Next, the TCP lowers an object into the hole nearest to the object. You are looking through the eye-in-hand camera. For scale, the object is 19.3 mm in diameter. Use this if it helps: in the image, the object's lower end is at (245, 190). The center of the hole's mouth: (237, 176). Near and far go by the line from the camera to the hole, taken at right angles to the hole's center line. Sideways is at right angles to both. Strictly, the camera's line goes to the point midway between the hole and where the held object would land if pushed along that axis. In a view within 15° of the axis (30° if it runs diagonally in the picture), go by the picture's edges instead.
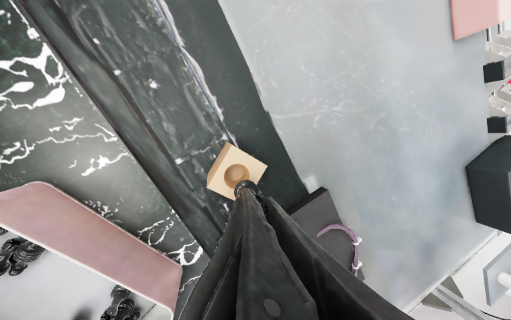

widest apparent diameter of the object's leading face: 24 px
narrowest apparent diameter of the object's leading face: 22 px
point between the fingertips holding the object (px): (259, 191)
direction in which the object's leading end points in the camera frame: [-0.27, -0.17, 0.95]
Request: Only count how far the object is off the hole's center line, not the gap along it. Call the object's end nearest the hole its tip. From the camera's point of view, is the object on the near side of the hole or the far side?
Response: The far side.
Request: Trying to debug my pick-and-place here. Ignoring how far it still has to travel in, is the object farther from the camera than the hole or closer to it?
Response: Farther
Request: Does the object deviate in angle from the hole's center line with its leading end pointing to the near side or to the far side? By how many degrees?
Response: Can't tell exactly from this view: probably between 19° to the near side and 17° to the far side. I'd look again from closer, or from another side.
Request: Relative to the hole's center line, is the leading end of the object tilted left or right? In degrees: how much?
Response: Unclear from this view: somewhere between 14° left and 22° right. I'd look again from closer, or from another side.
